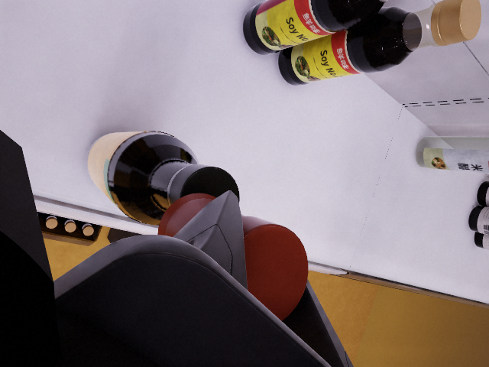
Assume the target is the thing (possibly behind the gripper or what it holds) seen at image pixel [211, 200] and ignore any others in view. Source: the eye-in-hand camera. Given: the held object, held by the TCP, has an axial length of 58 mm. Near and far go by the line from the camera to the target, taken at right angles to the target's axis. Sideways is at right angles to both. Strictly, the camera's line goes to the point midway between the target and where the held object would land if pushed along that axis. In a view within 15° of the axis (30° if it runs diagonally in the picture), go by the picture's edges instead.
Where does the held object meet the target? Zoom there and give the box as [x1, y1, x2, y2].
[80, 90, 320, 330]
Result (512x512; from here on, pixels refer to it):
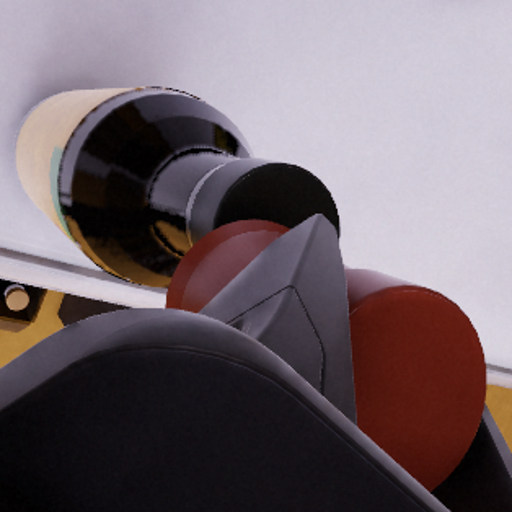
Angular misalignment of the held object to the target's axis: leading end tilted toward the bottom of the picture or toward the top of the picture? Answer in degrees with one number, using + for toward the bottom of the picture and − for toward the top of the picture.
1
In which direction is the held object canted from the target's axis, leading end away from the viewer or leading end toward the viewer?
away
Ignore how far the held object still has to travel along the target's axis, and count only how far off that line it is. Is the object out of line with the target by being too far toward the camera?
Yes
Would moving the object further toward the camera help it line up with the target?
No
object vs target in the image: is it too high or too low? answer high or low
low
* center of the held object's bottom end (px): (252, 308)
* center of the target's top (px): (280, 236)
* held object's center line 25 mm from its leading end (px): (303, 341)
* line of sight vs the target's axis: 28°
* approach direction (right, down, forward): [-0.53, -0.14, 0.84]
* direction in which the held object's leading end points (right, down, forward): [-0.50, -0.10, 0.86]
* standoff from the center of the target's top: 8.2 mm
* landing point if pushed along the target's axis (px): (238, 298)
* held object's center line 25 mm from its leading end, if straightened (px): (307, 346)
